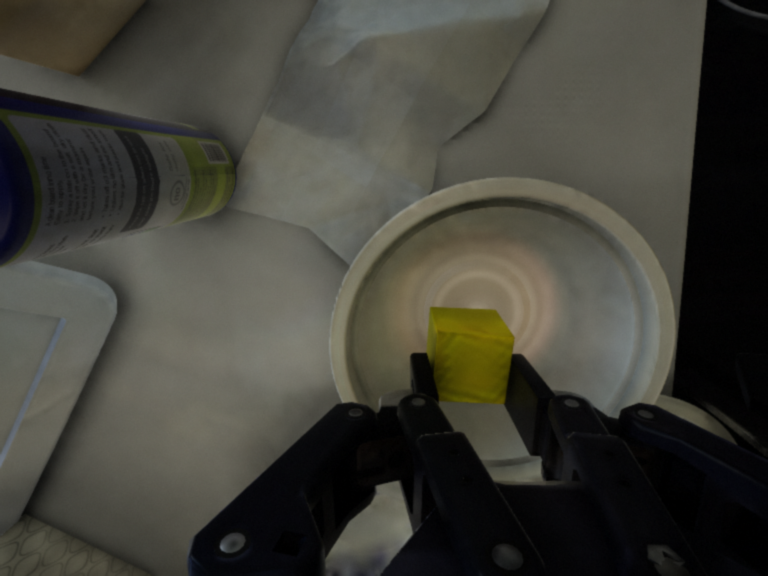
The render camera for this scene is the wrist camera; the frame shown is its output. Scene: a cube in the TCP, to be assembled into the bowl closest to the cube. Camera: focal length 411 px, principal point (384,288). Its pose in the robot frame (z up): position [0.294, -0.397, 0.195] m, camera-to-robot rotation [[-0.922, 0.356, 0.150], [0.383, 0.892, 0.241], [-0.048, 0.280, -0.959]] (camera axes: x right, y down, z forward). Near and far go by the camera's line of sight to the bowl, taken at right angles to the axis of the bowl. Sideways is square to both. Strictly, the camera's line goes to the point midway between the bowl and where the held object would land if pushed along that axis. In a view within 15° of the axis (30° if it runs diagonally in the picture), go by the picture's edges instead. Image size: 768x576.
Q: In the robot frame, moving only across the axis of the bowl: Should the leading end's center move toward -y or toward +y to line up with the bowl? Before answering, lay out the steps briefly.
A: Move to the right ≈ 13.3 mm, along [-1.00, -0.03, 0.00]
Move away from the viewer ≈ 14.5 mm, along [-0.03, 1.00, 0.00]
y: 13.3 × -0.03 + 14.5 × 1.0 = 14.1 mm
=> +y
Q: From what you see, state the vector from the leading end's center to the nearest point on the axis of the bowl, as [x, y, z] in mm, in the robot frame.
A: [-13.8, 14.1, 0.0]
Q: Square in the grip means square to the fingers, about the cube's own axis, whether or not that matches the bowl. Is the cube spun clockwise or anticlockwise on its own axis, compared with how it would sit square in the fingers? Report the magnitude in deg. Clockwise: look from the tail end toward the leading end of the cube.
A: clockwise, 2°
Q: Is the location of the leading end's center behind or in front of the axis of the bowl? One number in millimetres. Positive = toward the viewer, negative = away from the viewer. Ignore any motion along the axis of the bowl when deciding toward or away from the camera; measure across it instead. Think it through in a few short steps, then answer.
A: Leading end at (459,338), bowl at (497,352)
Gap along the axis ≈ 2.8 mm
Pushed straight in, it lands at (458,335)
Its miss has a component of 29.3 px toward the viewer
Scale that way ≈ 2.02 px/mm
Offset = 29.3 / 2.02 = 14.5 mm
=> 14.5
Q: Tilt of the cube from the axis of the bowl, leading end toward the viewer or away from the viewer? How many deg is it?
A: toward, 2°
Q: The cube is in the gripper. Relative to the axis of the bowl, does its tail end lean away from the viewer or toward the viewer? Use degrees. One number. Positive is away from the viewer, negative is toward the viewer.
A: 2
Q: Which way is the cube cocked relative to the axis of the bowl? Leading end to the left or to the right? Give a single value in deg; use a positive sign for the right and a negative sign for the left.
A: -1
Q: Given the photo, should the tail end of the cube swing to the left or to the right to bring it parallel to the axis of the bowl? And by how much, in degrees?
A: left, 1°
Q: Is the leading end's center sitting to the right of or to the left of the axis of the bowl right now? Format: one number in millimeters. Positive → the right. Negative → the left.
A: -13.3
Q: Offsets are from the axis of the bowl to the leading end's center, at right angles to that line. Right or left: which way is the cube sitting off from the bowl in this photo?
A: left
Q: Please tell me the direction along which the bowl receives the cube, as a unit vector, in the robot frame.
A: [0.00, 0.00, -1.00]
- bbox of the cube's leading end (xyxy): [425, 306, 496, 368]
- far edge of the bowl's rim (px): (546,470)
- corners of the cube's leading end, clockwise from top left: (429,306), (496,309), (488,368), (425,365)
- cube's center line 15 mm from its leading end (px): (465,353)
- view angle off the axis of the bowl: 28°
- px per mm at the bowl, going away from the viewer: 2.0
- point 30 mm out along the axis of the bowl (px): (514,385)
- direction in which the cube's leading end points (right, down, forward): [0.01, -0.30, 0.95]
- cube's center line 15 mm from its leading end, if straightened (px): (464,352)
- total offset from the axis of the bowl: 19.7 mm
